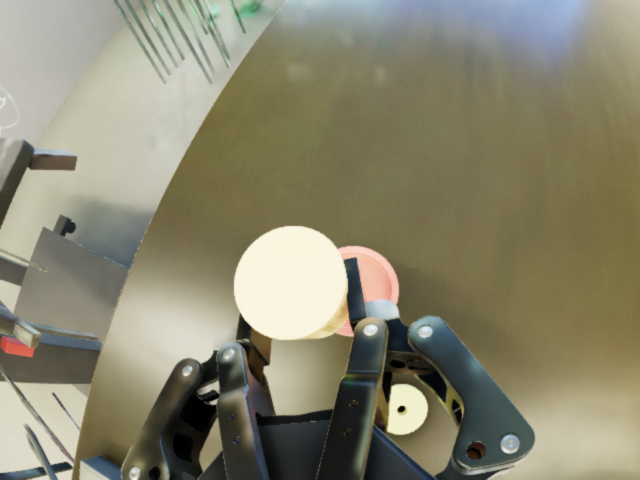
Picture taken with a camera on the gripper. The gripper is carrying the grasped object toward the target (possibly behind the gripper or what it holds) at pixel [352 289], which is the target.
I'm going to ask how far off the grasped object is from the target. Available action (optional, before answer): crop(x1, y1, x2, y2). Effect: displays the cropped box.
crop(220, 220, 430, 430)
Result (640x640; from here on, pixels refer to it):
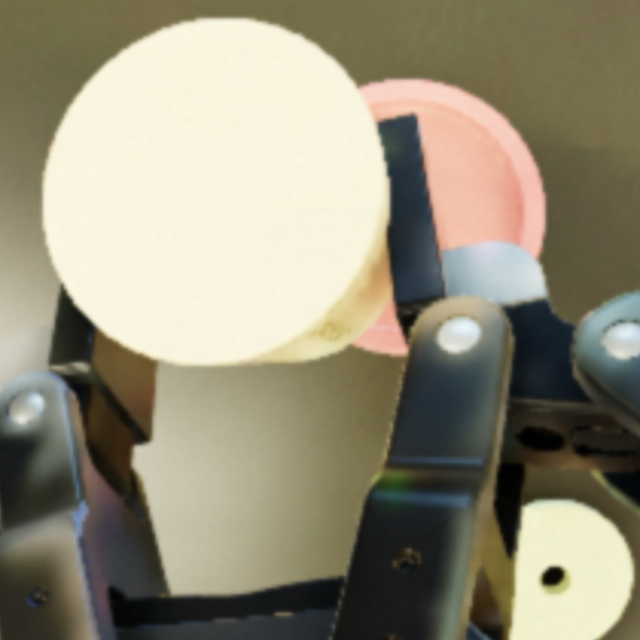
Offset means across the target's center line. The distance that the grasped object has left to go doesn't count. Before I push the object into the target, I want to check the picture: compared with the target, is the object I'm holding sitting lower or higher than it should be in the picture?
lower
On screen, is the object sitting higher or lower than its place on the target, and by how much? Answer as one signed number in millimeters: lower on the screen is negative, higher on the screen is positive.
-10.4 mm
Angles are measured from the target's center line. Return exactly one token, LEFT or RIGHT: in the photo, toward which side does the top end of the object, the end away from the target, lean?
LEFT
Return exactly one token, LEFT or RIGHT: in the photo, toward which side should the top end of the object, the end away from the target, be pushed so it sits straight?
RIGHT
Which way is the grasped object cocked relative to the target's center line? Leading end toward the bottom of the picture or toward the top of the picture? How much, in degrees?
2 deg down
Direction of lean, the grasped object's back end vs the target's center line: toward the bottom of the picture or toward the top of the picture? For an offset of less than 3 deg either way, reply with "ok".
ok
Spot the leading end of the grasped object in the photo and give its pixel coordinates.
[294, 255]
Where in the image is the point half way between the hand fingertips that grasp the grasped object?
[261, 185]
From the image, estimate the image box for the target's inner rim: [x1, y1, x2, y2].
[287, 98, 523, 330]
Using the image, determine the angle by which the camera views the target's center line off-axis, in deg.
11
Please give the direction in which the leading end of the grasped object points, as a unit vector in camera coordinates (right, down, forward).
[0.21, 0.35, 0.91]
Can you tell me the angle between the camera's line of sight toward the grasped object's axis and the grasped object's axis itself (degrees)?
16
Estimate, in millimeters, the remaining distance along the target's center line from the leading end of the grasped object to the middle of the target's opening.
Can't tell exactly from nearly end-on: roughly 0 to 21 mm. A look from the side would settle it.
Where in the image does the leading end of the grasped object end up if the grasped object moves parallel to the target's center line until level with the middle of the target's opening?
[307, 268]
